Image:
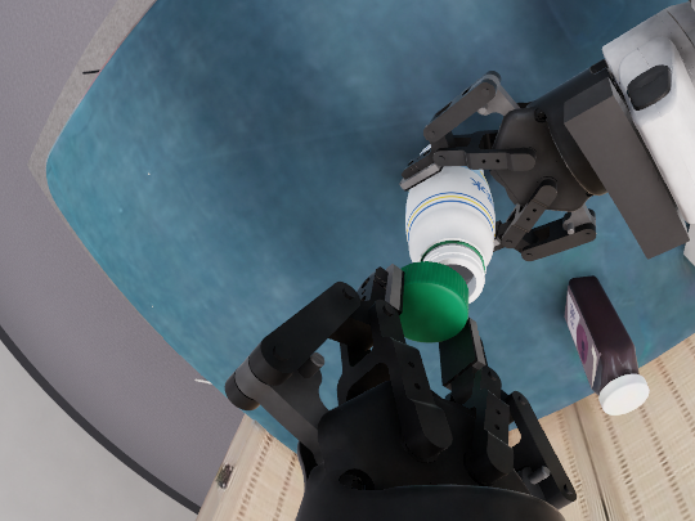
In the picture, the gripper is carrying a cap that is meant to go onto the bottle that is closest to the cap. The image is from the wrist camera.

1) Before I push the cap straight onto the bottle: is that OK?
Not yet. Swing the cap's rear end 2° right and 3° closer to the camera, pivoting on its leading end. Move the cap 12.7 mm right and 2.3 mm farther from the camera. Then push it straight on.
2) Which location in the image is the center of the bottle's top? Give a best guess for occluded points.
(452, 284)
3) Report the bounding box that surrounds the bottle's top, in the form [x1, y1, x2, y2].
[421, 257, 483, 308]
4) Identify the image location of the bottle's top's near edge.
(453, 257)
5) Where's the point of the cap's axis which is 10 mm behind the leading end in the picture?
(426, 306)
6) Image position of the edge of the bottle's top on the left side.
(420, 283)
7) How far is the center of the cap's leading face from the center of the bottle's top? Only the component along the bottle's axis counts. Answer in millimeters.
12.2 mm
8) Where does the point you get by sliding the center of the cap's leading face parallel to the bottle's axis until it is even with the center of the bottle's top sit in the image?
(428, 280)
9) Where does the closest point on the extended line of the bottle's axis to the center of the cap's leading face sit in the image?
(452, 297)
